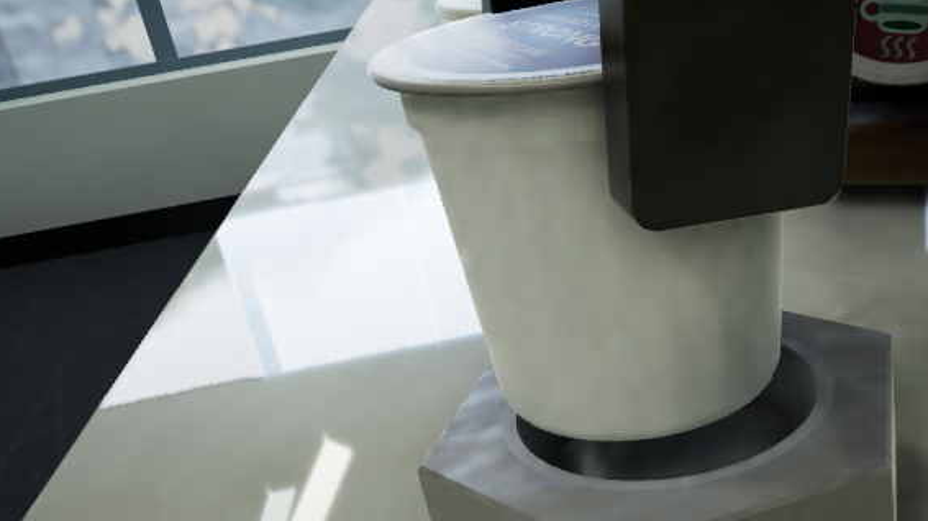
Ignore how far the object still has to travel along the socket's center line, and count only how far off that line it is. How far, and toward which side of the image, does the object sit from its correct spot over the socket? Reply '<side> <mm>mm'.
left 2.7mm

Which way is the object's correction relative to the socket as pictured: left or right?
Right

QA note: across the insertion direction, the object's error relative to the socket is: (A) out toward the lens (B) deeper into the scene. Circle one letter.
B

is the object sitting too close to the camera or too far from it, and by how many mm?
too far from the camera, 1.6 mm
